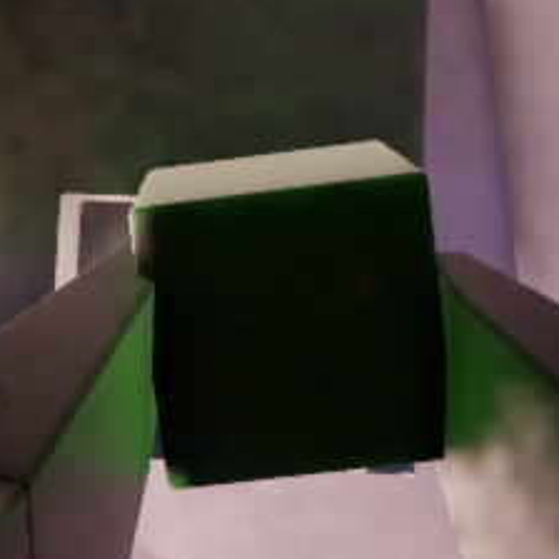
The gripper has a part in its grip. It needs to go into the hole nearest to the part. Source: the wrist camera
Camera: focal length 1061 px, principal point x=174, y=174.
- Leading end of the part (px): x=277, y=269
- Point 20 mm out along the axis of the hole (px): x=131, y=297
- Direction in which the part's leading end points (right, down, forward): [0.04, -0.14, 0.99]
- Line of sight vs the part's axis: 13.5°

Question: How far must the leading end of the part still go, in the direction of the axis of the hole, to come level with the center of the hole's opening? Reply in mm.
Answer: Unclear from nearly end-on: probably 18 to 35 mm. A look from the side would help.
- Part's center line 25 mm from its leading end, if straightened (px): x=277, y=270
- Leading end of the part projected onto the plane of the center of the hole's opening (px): x=277, y=268

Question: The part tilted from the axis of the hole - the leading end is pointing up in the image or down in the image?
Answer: Up

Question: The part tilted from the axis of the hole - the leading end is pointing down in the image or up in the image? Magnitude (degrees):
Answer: Up, 12.9°

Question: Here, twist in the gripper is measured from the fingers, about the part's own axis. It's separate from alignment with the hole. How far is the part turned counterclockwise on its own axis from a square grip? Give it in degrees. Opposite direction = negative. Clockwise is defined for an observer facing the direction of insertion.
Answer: +8.6

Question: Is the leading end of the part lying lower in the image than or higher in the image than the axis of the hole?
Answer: Higher

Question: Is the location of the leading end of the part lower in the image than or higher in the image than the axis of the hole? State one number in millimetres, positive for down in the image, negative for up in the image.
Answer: -3.6

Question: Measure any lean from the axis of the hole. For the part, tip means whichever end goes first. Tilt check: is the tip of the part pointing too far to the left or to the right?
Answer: left

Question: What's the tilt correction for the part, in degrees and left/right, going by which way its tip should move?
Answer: 3.2° right

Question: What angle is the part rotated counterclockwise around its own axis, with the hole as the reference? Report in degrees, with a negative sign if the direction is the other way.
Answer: +9.6
